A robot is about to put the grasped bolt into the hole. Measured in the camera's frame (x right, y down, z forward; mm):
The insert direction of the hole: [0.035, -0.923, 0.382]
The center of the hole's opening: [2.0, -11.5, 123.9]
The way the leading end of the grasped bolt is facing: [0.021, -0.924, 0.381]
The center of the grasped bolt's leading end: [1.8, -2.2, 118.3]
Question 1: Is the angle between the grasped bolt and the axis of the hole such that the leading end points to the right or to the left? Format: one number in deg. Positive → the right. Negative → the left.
-1
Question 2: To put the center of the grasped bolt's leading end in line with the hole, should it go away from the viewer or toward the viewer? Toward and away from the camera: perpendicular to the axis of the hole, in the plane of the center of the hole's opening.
Away
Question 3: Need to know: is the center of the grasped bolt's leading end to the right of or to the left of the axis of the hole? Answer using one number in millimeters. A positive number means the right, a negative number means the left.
0.2
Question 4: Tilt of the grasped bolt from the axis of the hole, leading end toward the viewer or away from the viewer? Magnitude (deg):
0°
